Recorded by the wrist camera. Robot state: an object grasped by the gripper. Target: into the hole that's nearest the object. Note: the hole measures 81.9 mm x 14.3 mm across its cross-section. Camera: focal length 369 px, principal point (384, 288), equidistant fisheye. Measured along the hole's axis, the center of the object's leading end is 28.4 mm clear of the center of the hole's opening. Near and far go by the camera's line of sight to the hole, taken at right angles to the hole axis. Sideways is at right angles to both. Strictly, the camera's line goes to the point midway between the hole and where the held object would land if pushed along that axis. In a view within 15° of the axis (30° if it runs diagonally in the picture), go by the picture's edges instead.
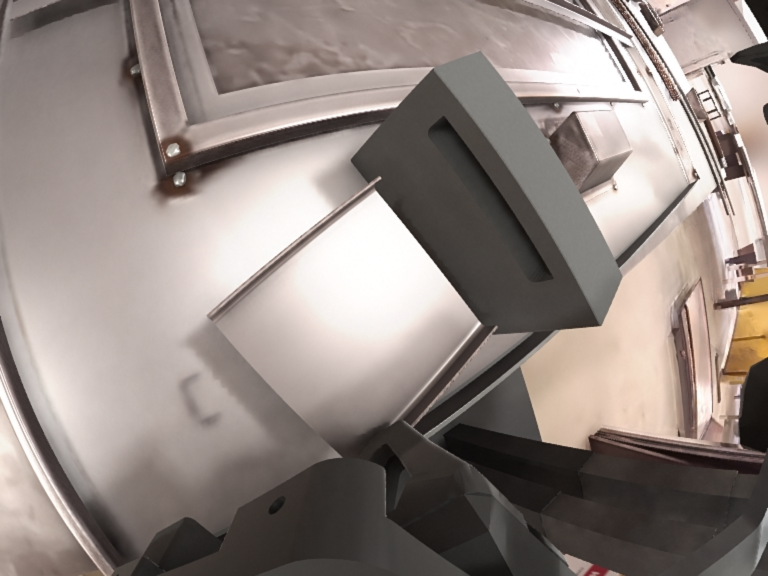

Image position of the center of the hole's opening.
(492, 204)

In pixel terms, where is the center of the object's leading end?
(436, 257)

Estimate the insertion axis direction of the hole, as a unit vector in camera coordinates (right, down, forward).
[0.66, -0.62, 0.43]

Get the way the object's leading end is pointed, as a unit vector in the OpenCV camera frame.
[0.68, -0.64, 0.36]

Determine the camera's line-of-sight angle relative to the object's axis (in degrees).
60 deg

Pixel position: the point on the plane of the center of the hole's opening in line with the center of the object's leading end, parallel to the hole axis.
(472, 220)

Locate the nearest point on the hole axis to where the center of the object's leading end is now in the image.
(455, 241)

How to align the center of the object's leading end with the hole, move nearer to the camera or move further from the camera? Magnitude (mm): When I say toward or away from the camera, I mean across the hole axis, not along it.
Nearer, 16.0 mm

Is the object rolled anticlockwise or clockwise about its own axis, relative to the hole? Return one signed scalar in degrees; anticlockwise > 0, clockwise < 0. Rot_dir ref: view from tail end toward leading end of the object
2

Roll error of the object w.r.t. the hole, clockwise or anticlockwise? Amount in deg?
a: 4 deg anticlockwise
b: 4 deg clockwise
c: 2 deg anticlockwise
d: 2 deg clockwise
c

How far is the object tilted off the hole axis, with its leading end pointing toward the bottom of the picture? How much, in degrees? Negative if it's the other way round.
0

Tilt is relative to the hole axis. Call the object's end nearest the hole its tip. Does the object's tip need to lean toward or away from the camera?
It needs to lean away from the camera.

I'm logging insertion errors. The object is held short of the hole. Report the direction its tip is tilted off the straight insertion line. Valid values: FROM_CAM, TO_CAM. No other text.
TO_CAM
